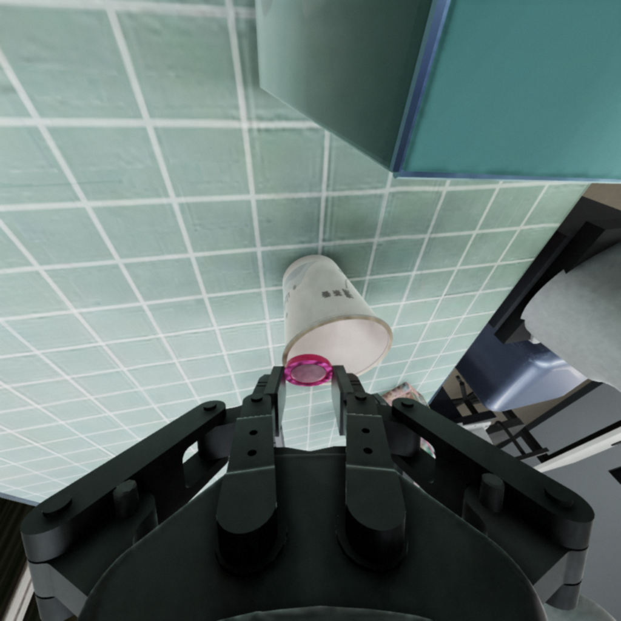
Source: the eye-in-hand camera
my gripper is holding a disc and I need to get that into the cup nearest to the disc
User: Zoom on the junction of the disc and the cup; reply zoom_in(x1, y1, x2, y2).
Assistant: zoom_in(150, 190, 470, 510)
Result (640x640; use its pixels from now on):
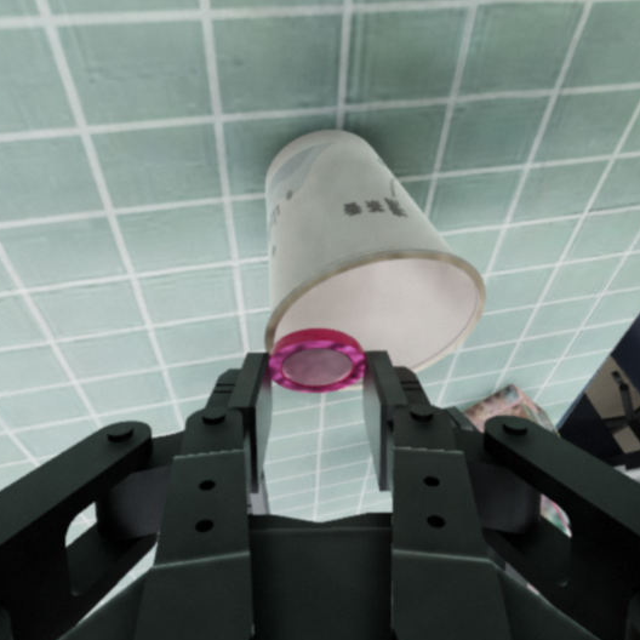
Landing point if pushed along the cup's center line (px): (313,337)
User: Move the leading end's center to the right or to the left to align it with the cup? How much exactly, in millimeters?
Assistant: Right, 20.7 mm
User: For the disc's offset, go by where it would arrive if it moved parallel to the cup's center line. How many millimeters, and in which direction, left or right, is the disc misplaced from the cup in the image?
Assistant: 20.7 mm, left
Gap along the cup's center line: 5.5 mm
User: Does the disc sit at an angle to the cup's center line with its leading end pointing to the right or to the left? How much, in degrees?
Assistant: Right, 11 degrees
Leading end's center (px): (317,351)
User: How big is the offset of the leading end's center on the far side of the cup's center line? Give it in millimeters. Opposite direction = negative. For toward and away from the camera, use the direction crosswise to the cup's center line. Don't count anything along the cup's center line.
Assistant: -7.4
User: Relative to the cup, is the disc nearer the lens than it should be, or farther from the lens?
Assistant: Nearer
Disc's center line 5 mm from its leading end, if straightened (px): (320,365)
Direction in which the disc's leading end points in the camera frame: [-0.02, -0.70, 0.71]
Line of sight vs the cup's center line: 57 degrees
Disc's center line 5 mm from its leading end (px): (317,365)
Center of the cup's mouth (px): (379,330)
